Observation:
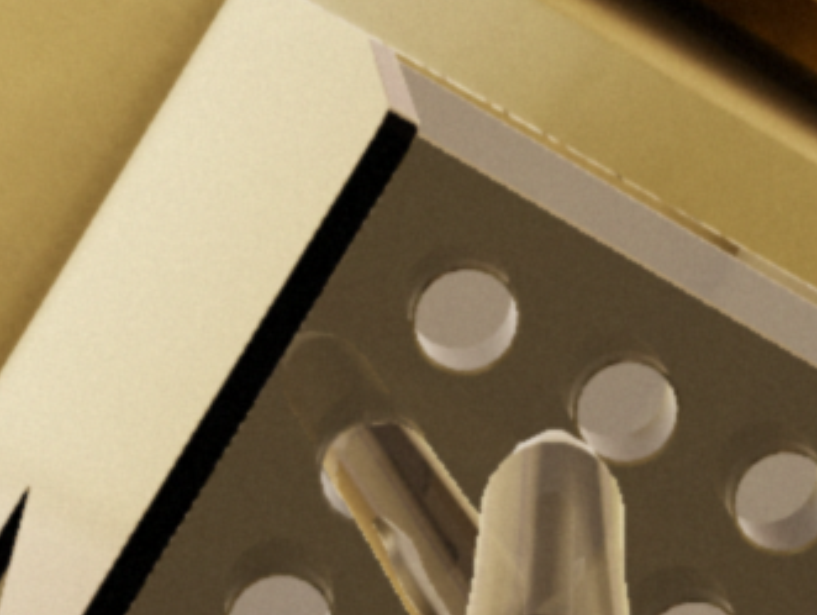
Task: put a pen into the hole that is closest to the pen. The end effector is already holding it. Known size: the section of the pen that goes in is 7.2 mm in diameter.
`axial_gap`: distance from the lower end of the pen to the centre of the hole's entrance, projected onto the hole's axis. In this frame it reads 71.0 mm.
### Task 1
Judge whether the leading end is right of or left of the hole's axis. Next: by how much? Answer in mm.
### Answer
0.6 mm right
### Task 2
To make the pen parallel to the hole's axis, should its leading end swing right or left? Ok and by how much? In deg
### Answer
7.8° left
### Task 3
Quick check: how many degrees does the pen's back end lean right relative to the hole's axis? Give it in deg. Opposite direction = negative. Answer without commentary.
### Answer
-7.8
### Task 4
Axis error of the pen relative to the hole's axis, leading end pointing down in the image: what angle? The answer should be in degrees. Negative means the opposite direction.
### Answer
0.9
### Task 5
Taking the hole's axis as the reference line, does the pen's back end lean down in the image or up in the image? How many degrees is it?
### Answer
0.9° up
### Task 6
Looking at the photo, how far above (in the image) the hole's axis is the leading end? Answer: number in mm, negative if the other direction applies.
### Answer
6.7
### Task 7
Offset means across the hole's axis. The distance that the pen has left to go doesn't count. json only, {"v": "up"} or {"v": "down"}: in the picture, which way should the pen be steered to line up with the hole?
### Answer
{"v": "down"}
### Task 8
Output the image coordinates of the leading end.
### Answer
(554, 449)
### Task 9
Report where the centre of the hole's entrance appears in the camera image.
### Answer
(466, 320)
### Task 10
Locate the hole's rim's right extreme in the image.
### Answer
(517, 318)
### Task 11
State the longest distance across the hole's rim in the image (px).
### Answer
103
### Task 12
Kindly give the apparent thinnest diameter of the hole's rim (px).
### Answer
99
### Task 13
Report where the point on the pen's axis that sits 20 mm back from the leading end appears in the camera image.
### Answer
(551, 524)
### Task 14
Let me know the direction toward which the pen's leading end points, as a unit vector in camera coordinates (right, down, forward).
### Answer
[-0.01, -0.07, 1.00]
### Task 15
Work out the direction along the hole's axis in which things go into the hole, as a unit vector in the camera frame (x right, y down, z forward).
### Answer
[-0.15, -0.09, 0.99]
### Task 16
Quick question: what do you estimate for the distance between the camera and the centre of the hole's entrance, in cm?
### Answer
28.8 cm
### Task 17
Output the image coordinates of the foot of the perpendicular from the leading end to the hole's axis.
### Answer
(547, 531)
